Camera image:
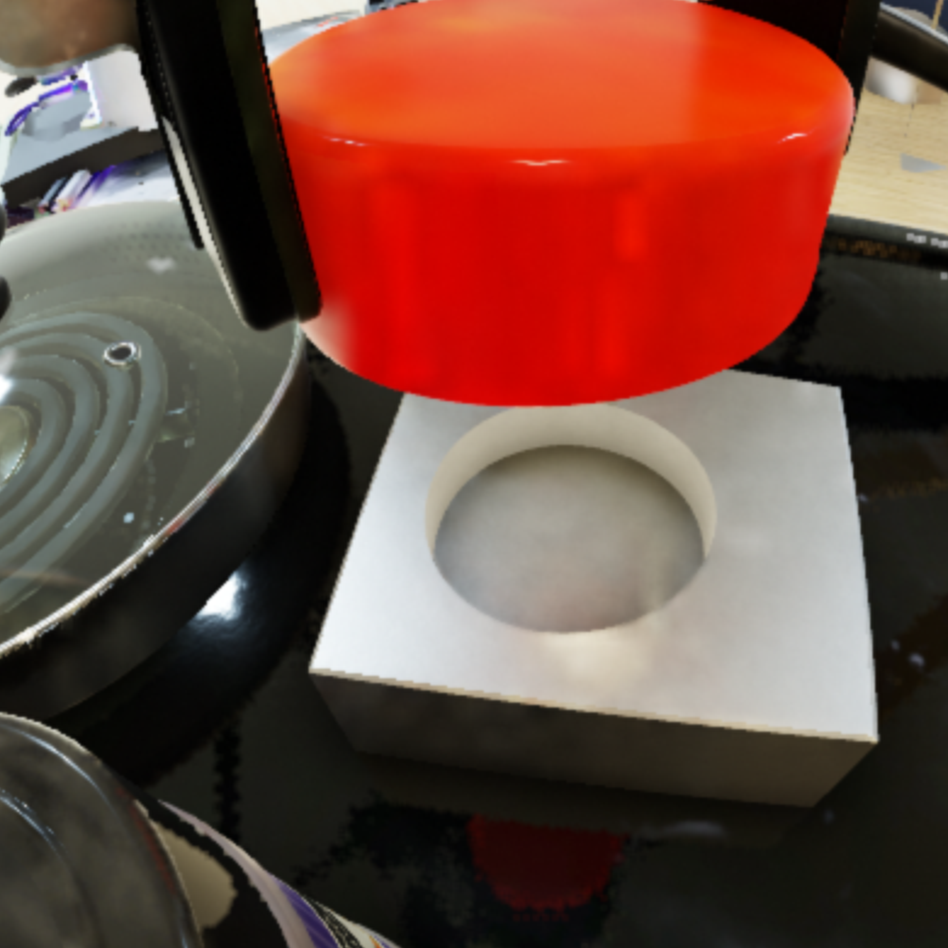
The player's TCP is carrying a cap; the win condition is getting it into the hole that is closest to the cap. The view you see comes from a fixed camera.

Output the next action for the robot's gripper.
Move the cap 3.6 mm to the right and 21.1 mm further from the camera. Then guide it straight in.
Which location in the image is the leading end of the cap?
(551, 239)
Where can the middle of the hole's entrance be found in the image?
(570, 503)
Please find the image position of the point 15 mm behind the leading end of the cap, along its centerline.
(551, 111)
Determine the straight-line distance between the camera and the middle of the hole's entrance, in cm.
14.8 cm
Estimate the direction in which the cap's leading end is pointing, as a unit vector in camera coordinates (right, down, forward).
[-0.01, 0.53, 0.85]
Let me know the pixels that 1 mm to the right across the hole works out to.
5.2
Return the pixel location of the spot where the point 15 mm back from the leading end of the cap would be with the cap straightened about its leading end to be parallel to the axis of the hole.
(553, 111)
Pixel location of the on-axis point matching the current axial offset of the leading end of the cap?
(584, 158)
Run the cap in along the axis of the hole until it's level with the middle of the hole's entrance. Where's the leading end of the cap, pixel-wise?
(548, 596)
